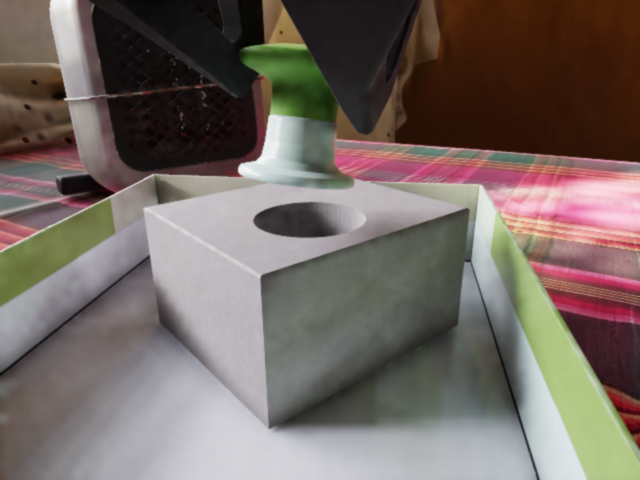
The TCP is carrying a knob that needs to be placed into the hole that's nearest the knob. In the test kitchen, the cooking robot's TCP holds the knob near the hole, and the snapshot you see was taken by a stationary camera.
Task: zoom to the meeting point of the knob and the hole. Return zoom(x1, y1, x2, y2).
zoom(130, 0, 480, 350)
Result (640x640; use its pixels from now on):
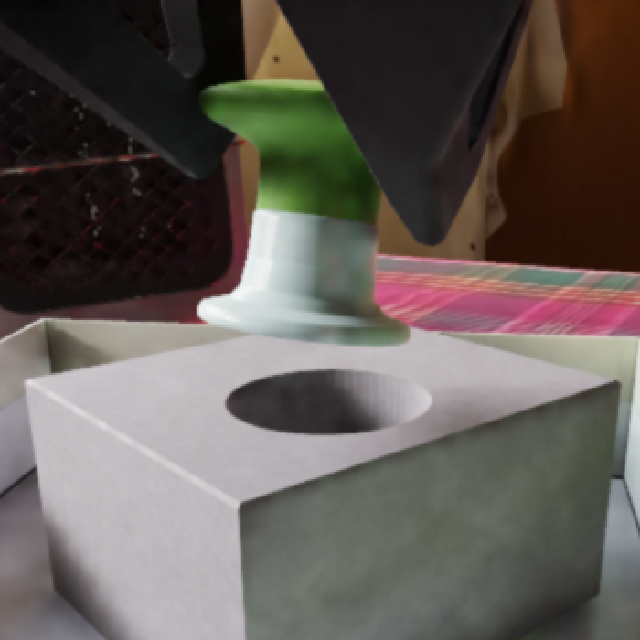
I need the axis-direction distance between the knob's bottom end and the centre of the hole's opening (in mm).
14
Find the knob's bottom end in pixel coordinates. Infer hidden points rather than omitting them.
(304, 329)
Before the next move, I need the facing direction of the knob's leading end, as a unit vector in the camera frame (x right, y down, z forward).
[-0.13, 0.97, 0.22]
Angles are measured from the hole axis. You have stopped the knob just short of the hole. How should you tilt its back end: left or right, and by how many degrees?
Left, 8°
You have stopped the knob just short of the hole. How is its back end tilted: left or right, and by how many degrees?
Right, 8°
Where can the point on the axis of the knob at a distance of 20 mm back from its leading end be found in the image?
(320, 188)
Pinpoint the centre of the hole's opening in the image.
(328, 398)
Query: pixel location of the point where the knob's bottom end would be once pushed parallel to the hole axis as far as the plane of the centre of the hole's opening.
(306, 420)
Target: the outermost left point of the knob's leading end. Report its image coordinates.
(197, 316)
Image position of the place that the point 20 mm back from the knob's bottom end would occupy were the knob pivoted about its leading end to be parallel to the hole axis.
(300, 187)
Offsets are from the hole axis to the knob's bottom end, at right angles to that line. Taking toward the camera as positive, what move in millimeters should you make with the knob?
-10 mm
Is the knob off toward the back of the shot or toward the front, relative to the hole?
Toward the front
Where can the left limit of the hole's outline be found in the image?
(225, 400)
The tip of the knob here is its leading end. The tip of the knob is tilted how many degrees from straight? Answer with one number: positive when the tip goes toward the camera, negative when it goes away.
+8°
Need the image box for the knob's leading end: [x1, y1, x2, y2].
[196, 313, 409, 348]
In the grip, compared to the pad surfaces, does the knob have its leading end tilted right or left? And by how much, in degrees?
8° right
